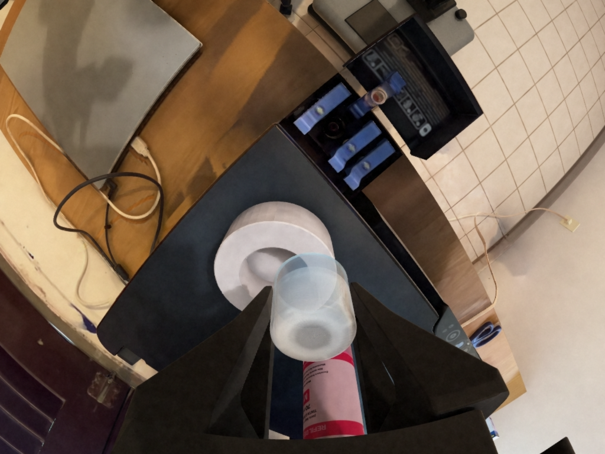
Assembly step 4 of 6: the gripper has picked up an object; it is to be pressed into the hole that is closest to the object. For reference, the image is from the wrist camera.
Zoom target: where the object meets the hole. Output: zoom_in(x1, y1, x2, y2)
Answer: zoom_in(200, 170, 440, 410)
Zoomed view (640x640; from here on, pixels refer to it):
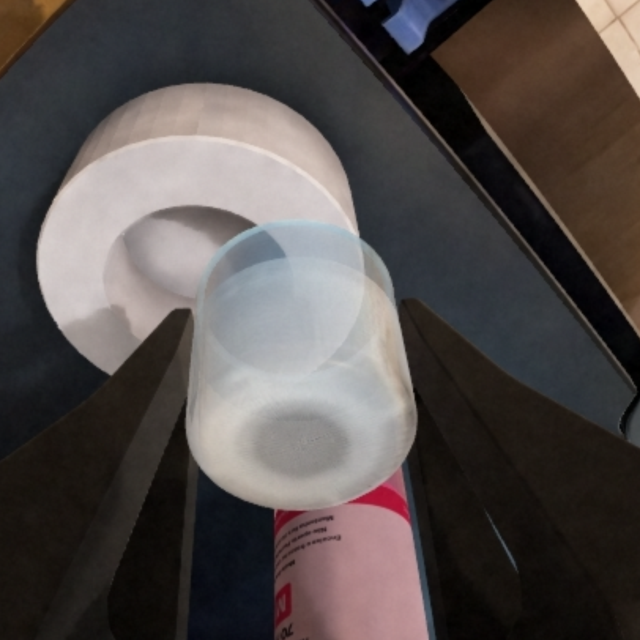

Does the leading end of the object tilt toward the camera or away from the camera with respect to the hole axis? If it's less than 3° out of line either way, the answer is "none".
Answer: away

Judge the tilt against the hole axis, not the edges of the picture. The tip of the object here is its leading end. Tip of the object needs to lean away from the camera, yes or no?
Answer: No

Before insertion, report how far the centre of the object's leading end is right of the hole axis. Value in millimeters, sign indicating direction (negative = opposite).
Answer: 18.4

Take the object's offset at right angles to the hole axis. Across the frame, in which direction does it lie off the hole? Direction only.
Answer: right

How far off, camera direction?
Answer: 8.0 mm too close to the camera.

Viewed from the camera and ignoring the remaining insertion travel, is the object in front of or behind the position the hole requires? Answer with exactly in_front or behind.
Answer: in_front
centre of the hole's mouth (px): [197, 288]
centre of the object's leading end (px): [295, 305]
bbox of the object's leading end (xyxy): [195, 217, 392, 380]
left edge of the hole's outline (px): [103, 281]
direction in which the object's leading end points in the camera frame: [-0.01, -0.38, 0.93]
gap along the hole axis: 14.0 mm
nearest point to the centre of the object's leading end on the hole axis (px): [191, 333]
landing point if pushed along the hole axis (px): [293, 260]
